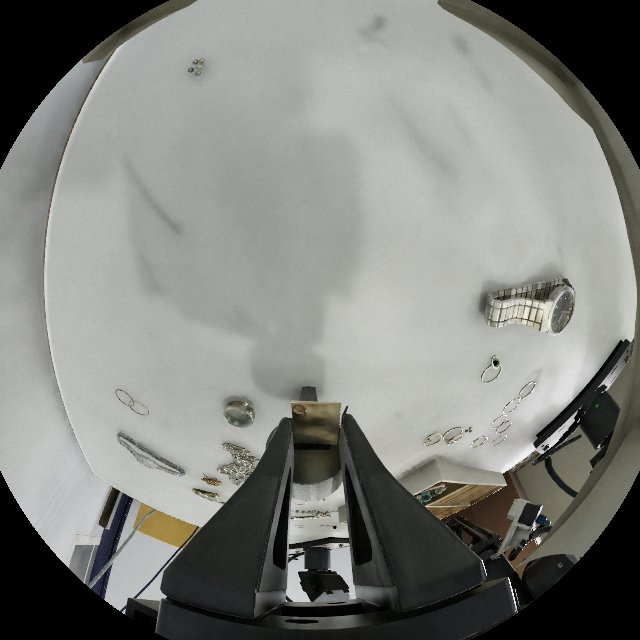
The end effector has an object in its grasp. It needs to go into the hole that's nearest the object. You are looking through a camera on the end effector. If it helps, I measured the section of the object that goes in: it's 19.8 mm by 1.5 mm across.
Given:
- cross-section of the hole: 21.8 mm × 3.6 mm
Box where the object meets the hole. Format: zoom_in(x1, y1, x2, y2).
zoom_in(260, 360, 370, 470)
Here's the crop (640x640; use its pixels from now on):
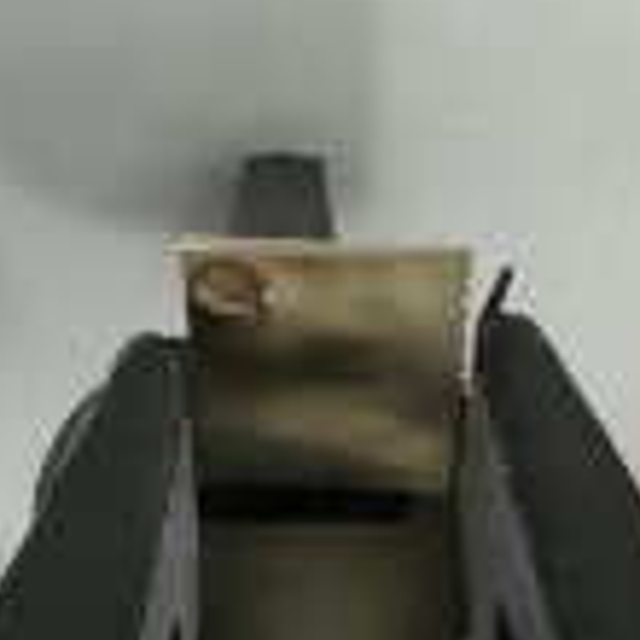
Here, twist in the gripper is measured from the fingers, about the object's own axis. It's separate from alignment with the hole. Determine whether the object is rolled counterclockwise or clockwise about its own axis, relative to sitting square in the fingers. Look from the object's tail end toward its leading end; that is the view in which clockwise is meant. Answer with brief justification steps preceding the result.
Across its leading end, its midline runs from (210, 477) to (446, 486)
Square in the fingers, that would run from (209, 485) to (446, 478)
So it's rolled about 5° clockwise
Answer: Clockwise
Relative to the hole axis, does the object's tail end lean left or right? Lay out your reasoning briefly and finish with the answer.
Leading end at (327, 483)
20 mm back along its center line: (312, 336)
If it were straight, that would be at (328, 332)
The difference has a component of 15.8 px left
At about 14.69 px/mm, that's 15.8 / 14.69 = 1.1 mm
Its tail end leans asin(1.1 / 20) = 3° that way, so its leading end points right
Answer: Left
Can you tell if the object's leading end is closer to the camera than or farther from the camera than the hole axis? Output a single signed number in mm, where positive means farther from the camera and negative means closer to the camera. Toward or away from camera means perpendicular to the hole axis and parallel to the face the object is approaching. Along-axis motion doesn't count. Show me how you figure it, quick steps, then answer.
Leading end at (327, 483), hole at (276, 503)
Gap along the axis ≈ 1.6 mm
Pushed straight in, it lands at (327, 493)
Its miss has a component of 9.1 px farther from the camera
Scale that way ≈ 10.38 px/mm
Offset = 9.1 / 10.38 = 0.9 mm
Answer: 0.9
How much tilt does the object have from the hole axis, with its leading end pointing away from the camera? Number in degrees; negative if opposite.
1
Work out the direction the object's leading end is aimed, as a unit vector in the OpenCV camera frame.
[0.04, 0.86, 0.50]
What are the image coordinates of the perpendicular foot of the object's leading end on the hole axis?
(275, 493)
